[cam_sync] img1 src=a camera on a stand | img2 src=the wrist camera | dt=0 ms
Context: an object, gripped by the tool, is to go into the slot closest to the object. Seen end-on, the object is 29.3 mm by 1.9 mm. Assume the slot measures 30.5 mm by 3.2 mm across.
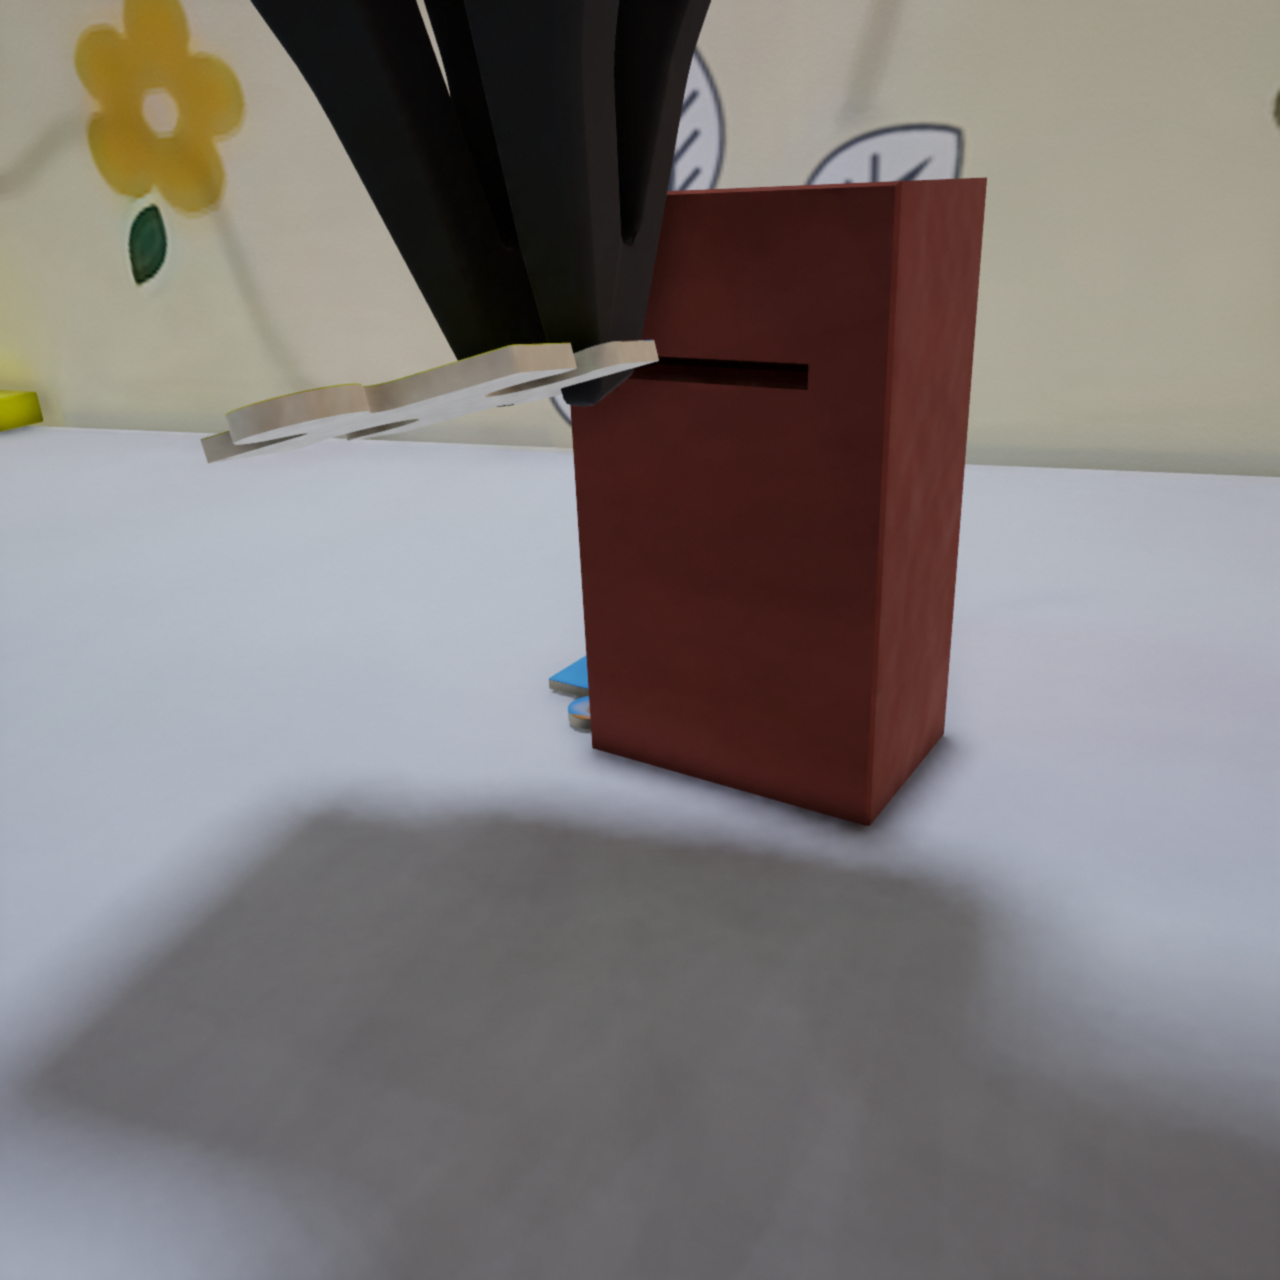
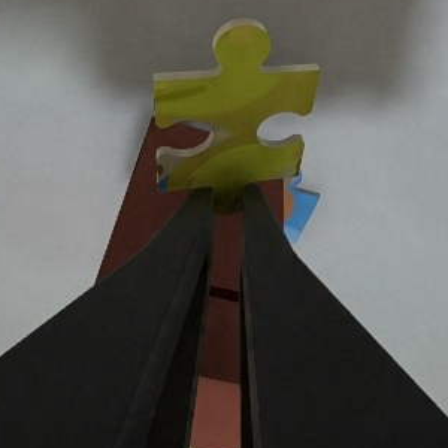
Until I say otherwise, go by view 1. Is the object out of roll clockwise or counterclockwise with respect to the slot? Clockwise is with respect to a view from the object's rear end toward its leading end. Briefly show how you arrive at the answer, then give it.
Across its leading end, its midline runs from (564, 374) to (569, 392)
Matched to the slot, that would run from (566, 374) to (566, 392)
So it's rolled about 16° counterclockwise
Answer: Counterclockwise
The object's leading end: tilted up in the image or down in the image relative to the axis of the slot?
Down
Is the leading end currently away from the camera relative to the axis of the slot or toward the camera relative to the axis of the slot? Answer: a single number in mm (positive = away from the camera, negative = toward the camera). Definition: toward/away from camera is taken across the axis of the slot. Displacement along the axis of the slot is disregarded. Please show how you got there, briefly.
View 1: leading end at (566, 383), slot at (703, 371)
View 2: leading end at (226, 211), slot at (200, 288)
Let g be the gap along the axis, d the offset away from view 1's camera, and s the offset downward in view 1
s ≈ -3.0 mm
In view 1 it looks 14.4 mm out along the axis: 0.52 g + 0.85 d + 0.02 s = 14.4
In view 2 it looks -1.5 mm across the axis (right is positive): 0.88 d - 0.48 s = -1.5
Solving: g = 33.3 mm, d = -3.3 mm
Answer: -3.3
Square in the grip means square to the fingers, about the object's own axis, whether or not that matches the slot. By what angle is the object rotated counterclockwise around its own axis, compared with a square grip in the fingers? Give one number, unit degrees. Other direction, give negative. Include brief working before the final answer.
Across its leading end, its midline runs from (564, 374) to (569, 392)
Square in the fingers, that would run from (566, 374) to (567, 392)
So it's rolled about 13° counterclockwise
Answer: +13
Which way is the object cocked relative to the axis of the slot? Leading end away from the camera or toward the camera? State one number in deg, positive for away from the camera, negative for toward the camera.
+14
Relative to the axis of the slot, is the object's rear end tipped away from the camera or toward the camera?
Toward
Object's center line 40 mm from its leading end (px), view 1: (343, 409)
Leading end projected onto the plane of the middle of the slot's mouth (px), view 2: (189, 299)
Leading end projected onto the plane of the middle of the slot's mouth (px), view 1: (718, 343)
